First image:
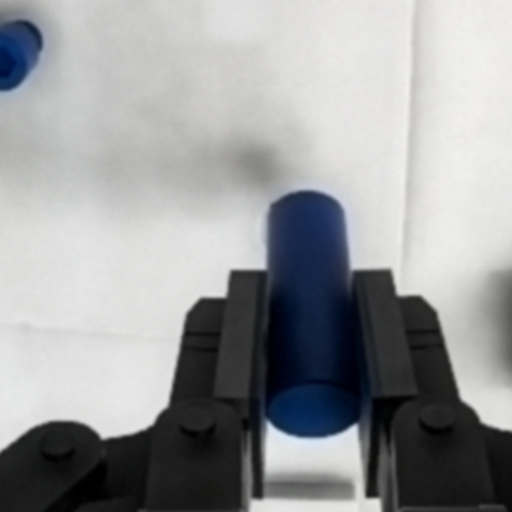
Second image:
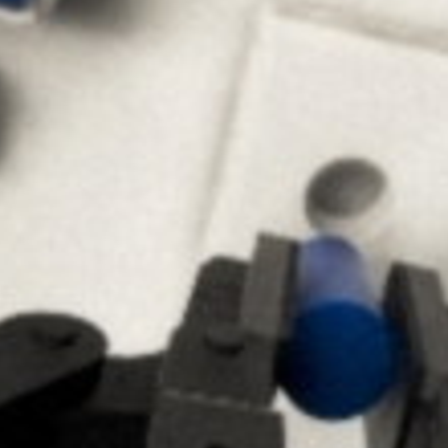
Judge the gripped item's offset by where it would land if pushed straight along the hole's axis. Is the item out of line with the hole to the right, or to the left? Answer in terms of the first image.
right
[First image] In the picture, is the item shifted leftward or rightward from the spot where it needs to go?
It's shifted rightward.
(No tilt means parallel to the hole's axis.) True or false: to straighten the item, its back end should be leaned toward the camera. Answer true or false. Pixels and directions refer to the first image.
true
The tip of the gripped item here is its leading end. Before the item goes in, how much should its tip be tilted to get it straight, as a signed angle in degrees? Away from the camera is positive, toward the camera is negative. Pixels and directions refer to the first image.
+10°
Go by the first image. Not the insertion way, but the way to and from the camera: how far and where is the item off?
10.8 mm too close to the camera
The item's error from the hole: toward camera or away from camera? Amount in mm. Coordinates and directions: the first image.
Toward camera, 10.8 mm.
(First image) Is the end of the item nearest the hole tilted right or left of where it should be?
left
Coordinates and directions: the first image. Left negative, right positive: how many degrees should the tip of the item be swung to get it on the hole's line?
4°
